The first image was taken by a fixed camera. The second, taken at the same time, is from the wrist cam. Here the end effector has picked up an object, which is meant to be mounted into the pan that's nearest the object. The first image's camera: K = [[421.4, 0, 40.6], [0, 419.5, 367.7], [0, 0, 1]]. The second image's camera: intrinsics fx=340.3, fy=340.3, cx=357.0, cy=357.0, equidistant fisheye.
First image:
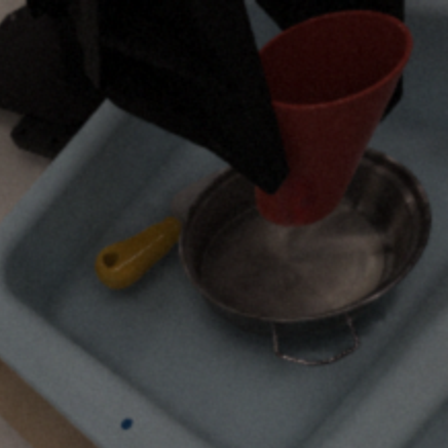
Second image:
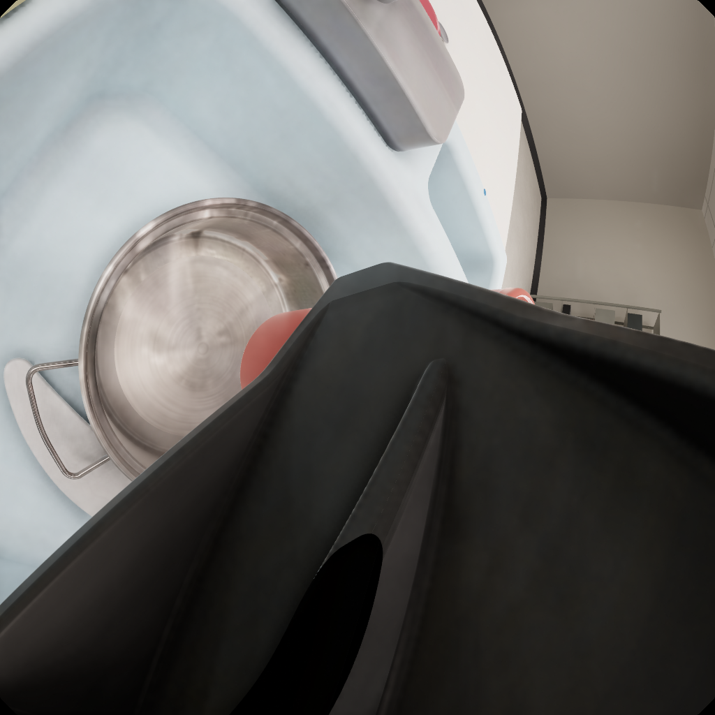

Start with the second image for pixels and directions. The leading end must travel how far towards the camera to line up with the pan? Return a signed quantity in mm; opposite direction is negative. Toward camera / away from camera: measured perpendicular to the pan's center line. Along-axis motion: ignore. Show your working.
The second image: leading end at [289, 369], pan at [242, 361]
The first image: leading end at [297, 198], pan at [290, 226]
Let g be the gap along the axis, d the offset away from the second image's camera, and s the offset downward in the second image
s ≈ -1.3 mm
In the second image it looks 12.6 mm out along the axis: 0.55 g + 0.84 d + 0.01 s = 12.6
In the first image it looks 11.3 mm out along the axis: 0.61 g - 0.77 d + 0.21 s = 11.3
Solving: g = 20.8 mm, d = 1.4 mm
Answer: +1.4

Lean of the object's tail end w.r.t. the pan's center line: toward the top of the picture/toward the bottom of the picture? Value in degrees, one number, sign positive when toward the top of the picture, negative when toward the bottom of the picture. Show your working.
Leading end at [289, 369]
10 mm back along its center line: [314, 375]
If it were straight, that would be at [315, 376]
The difference has a component of 0.3 px toward the top of the picture
At about 4.08 px/mm, that's 0.3 / 4.08 = 0.1 mm
Its tail end leans asin(0.1 / 10) = 1° that way, so its leading end points toward the bottom of the picture
Answer: +1
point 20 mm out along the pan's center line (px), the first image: [295, 196]
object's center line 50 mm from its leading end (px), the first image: [319, 83]
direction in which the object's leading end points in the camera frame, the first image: [0.37, 0.40, 0.84]
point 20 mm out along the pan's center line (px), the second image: [282, 373]
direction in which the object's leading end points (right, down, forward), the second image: [-0.74, -0.12, 0.66]
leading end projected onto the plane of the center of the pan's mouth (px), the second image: [247, 358]
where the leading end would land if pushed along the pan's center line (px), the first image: [292, 229]
